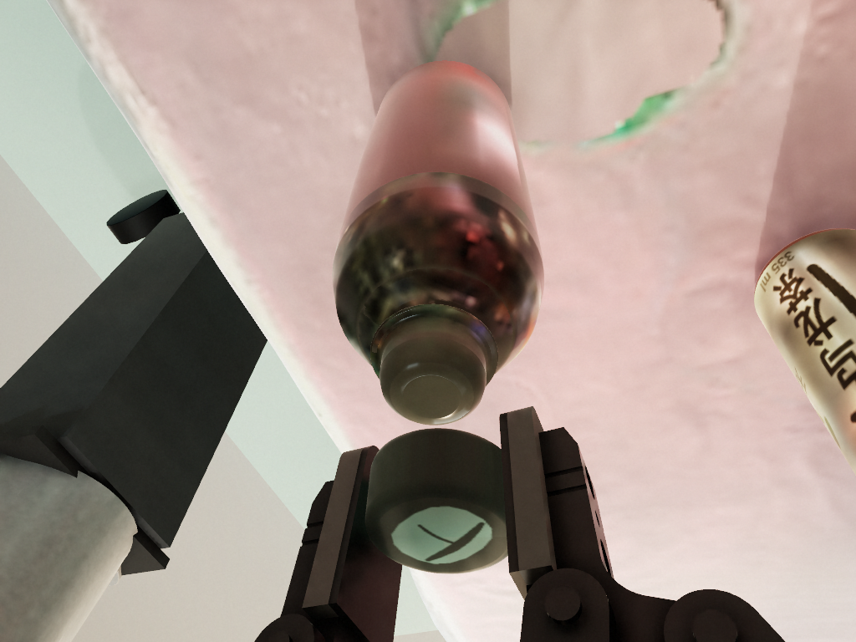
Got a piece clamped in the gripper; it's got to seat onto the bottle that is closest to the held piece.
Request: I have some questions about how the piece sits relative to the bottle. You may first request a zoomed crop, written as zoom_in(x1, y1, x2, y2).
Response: zoom_in(370, 300, 610, 540)
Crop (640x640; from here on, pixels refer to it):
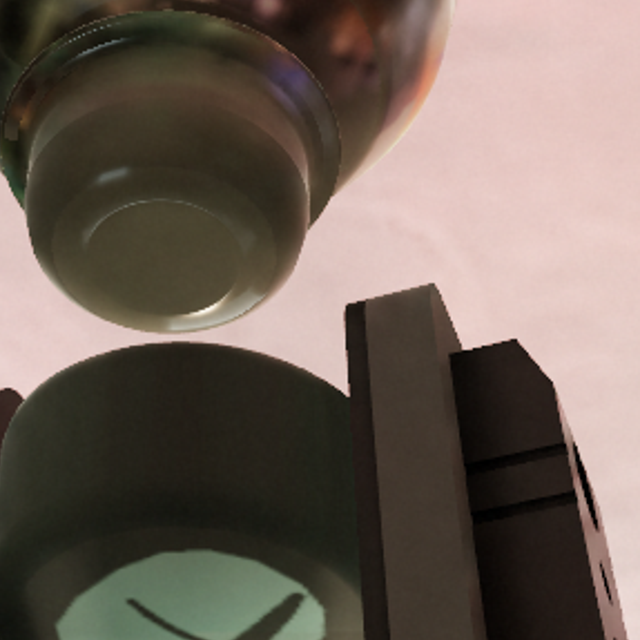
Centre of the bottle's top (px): x=162, y=258
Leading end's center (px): x=195, y=456
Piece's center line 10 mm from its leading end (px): x=191, y=568
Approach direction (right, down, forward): [0.07, -0.58, 0.81]
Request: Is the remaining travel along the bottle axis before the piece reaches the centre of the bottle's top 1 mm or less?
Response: No
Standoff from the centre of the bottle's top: 22 mm
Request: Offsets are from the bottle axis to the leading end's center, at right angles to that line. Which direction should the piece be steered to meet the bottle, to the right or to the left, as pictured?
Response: It should be steered to the left.
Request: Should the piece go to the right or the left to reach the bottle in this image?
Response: The left
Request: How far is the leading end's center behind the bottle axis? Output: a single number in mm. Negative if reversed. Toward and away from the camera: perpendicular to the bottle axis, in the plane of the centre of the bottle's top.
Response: 0
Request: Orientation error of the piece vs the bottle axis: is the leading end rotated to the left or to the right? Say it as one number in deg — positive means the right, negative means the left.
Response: -0.9
